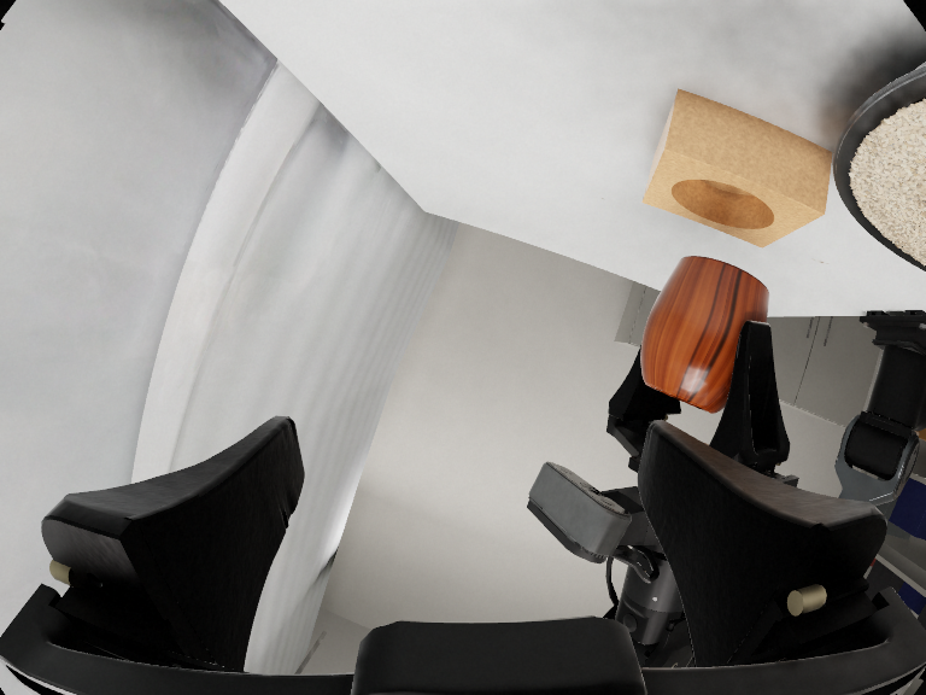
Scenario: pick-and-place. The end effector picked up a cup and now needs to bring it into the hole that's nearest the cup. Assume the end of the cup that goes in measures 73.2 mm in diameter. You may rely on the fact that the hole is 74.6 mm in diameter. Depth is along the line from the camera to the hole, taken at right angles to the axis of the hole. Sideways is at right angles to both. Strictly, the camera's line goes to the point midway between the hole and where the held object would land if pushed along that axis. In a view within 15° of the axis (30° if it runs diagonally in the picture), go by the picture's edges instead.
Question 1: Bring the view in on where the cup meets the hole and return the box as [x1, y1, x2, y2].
[560, 100, 900, 440]
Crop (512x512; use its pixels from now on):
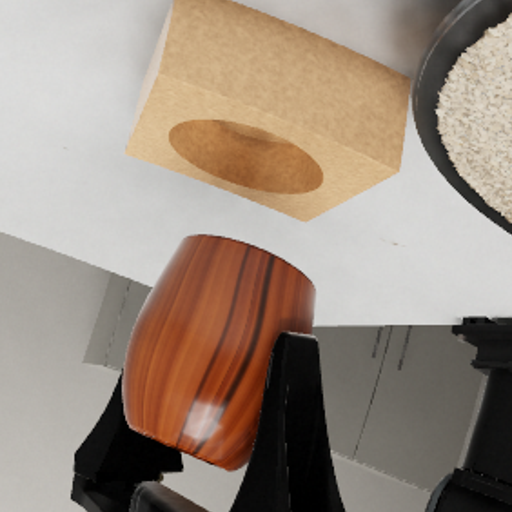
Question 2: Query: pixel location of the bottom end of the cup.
[248, 268]
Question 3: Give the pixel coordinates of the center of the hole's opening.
[245, 159]
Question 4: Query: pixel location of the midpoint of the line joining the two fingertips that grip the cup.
[218, 337]
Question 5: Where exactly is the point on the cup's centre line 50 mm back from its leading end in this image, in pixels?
[209, 378]
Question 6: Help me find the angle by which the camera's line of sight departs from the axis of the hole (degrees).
68 degrees
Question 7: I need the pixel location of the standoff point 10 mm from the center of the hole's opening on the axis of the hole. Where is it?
[241, 178]
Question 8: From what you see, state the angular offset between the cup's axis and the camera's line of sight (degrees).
73 degrees
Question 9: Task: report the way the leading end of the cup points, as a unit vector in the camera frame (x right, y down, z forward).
[0.39, -0.92, -0.06]
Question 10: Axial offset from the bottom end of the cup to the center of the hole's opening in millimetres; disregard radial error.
50.8 mm
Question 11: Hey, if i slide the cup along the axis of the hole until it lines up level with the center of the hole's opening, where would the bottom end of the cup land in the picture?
[274, 159]
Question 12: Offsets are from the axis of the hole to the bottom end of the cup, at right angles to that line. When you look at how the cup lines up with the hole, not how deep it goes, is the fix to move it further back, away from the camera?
Yes
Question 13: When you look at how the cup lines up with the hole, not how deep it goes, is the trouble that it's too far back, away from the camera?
No
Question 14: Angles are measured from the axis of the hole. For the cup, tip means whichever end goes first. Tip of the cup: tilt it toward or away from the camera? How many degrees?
Toward, 4°
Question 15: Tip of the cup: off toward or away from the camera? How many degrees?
Away, 4°
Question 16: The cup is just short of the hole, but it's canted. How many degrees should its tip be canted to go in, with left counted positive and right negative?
+3°
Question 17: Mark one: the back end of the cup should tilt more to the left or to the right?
right
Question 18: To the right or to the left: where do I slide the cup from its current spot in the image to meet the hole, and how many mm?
To the left, 12.9 mm
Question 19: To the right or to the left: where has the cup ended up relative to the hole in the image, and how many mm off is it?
To the right, 12.9 mm
